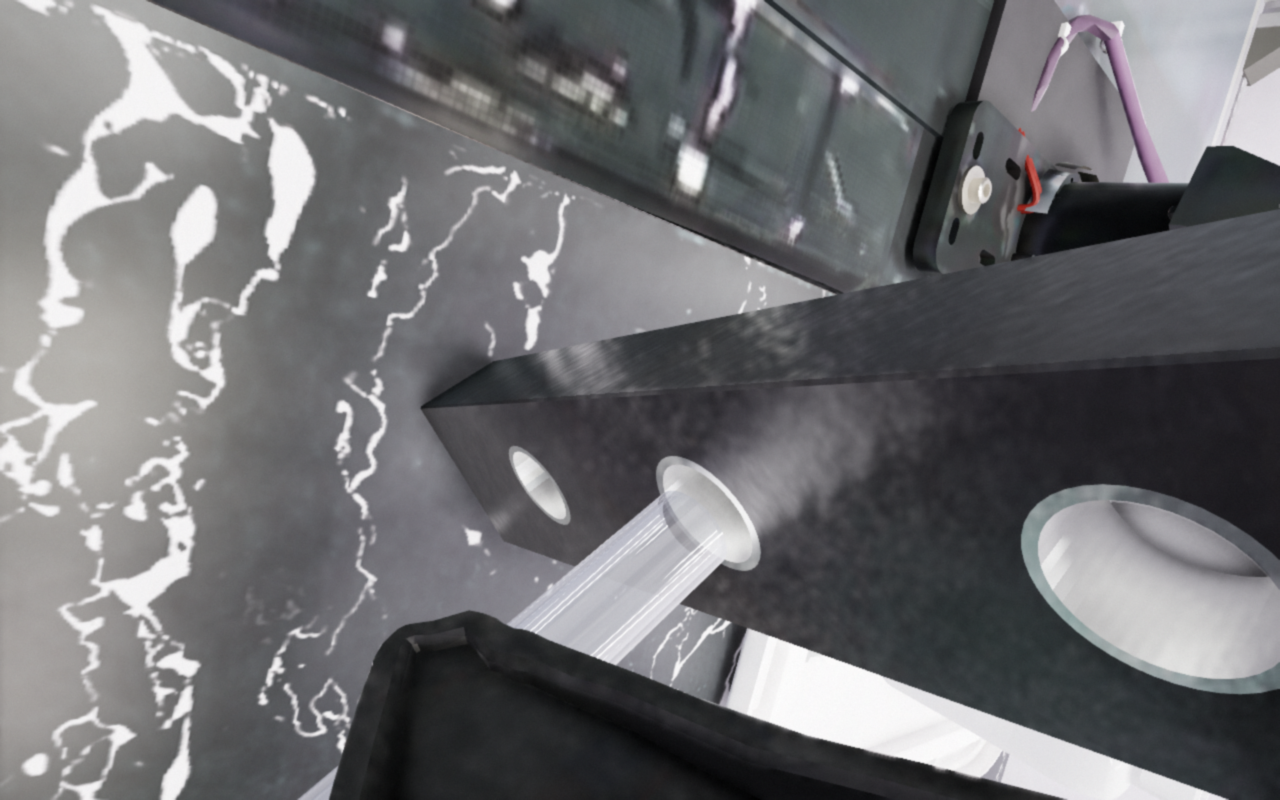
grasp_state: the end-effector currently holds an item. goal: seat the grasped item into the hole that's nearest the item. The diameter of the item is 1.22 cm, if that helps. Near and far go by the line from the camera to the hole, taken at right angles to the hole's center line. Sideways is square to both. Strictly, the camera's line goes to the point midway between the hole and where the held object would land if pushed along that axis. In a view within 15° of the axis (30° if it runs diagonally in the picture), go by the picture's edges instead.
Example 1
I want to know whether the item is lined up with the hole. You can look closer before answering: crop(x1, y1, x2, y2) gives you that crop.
crop(510, 410, 800, 700)
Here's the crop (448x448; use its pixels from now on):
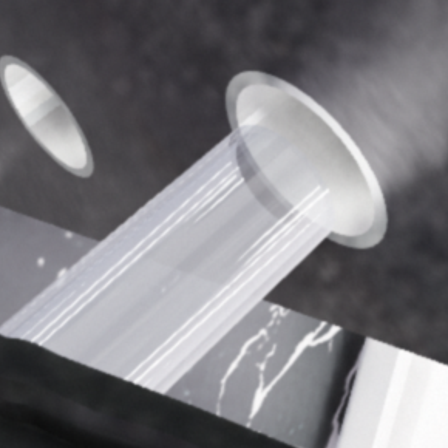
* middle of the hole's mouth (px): [302, 161]
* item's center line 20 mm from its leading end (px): [117, 329]
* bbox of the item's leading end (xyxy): [229, 124, 334, 239]
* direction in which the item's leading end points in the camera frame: [0.68, -0.49, 0.55]
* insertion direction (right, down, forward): [0.71, -0.52, 0.46]
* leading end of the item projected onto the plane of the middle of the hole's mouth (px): [295, 168]
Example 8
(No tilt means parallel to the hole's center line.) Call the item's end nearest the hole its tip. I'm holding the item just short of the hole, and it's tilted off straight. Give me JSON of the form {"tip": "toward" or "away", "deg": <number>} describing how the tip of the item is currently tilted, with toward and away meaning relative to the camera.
{"tip": "away", "deg": 6}
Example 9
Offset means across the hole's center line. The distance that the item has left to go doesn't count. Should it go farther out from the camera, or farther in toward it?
Farther in toward the camera, 2 mm.
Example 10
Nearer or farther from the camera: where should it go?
nearer
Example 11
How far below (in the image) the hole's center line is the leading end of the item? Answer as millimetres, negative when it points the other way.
0
